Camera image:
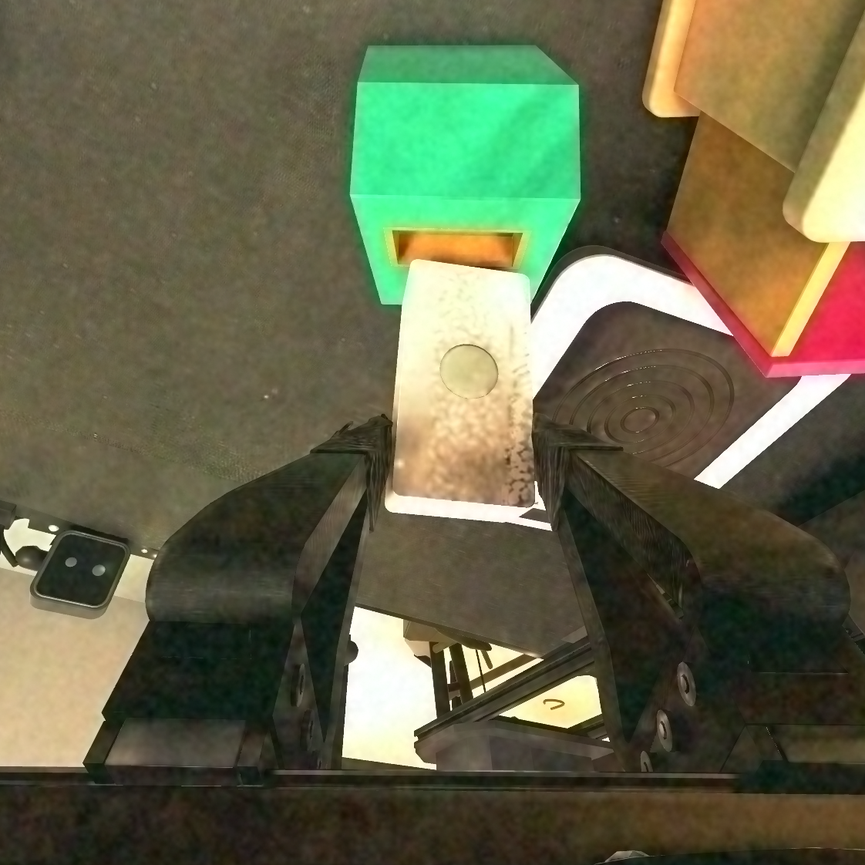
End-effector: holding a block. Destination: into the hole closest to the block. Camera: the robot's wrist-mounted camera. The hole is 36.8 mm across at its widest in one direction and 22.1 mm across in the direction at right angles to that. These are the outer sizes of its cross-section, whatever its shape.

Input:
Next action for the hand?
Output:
Tilt the block's tail end 12° farther from the camera, pivoting on its leading end. Roll it 10° counterclockwise, as seen from its tail end. Move the block 2.6 mm left and 8.7 mm closer to the camera. Then push it straight in.

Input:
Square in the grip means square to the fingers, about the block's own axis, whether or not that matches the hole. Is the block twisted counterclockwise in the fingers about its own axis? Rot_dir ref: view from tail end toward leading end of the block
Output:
No

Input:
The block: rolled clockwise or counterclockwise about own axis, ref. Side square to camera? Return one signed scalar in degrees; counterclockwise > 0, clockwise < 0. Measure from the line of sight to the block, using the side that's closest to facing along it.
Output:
-11
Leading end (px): [463, 286]
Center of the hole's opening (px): [455, 249]
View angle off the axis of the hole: 63°
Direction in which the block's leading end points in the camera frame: [0.06, -0.92, 0.39]

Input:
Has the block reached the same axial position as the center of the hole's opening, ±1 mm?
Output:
No
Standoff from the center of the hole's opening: 8.1 mm
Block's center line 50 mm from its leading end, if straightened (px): [459, 445]
